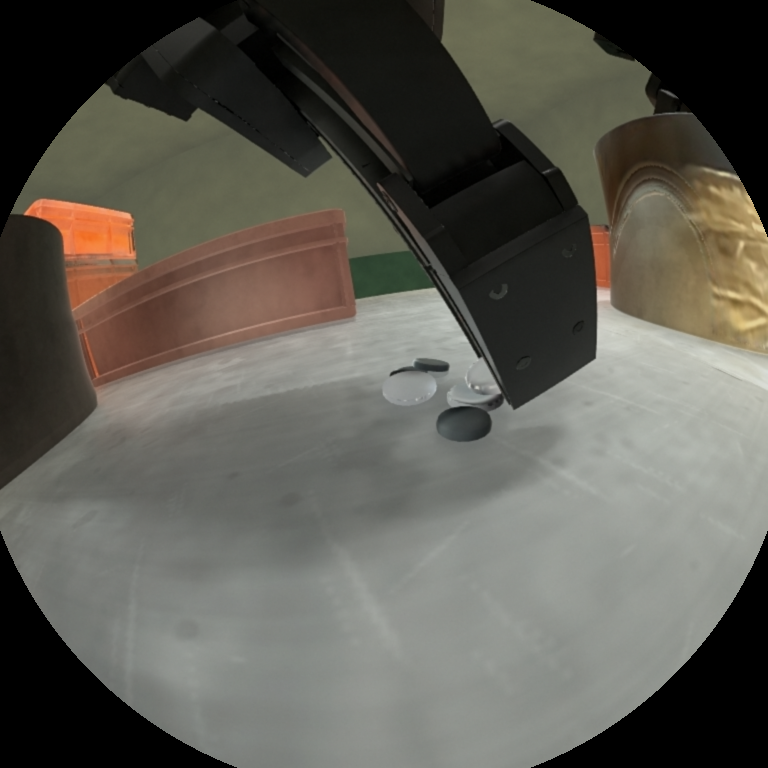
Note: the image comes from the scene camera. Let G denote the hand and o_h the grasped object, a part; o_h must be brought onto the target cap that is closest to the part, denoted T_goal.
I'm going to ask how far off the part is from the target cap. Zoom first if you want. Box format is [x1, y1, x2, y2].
[420, 340, 590, 510]
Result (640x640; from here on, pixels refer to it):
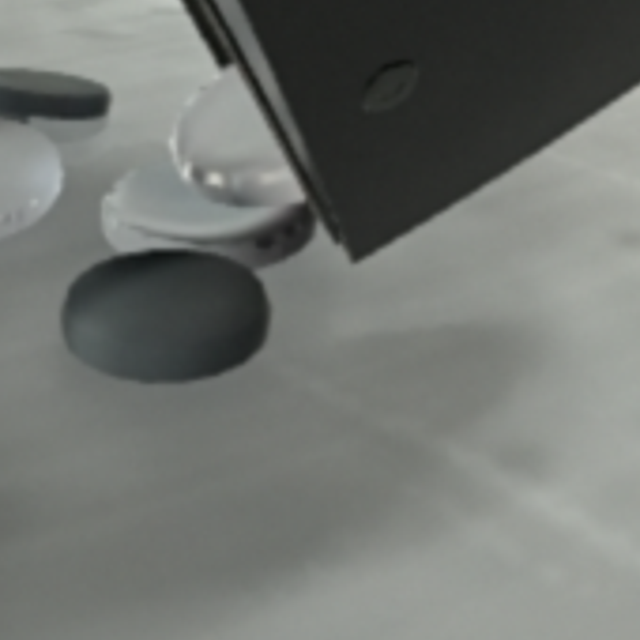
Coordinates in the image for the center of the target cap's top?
[210, 193]
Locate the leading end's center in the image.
[296, 127]
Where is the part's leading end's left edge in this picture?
[179, 159]
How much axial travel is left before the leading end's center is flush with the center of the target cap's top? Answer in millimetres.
9 mm
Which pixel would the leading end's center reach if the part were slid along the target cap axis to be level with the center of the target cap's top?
[294, 239]
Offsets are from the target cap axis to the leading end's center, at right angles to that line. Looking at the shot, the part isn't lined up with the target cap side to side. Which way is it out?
Right
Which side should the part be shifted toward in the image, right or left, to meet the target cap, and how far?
Left, 7 mm
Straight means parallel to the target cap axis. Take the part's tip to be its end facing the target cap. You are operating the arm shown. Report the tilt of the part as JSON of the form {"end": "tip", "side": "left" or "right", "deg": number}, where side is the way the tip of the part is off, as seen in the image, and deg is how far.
{"end": "tip", "side": "right", "deg": 17}
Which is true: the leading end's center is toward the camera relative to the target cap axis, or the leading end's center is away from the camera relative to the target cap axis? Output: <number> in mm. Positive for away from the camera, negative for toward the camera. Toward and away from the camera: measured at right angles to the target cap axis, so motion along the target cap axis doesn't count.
-9
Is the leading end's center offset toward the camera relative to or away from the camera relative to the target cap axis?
toward
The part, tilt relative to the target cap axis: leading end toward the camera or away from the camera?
away
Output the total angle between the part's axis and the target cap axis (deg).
20 degrees
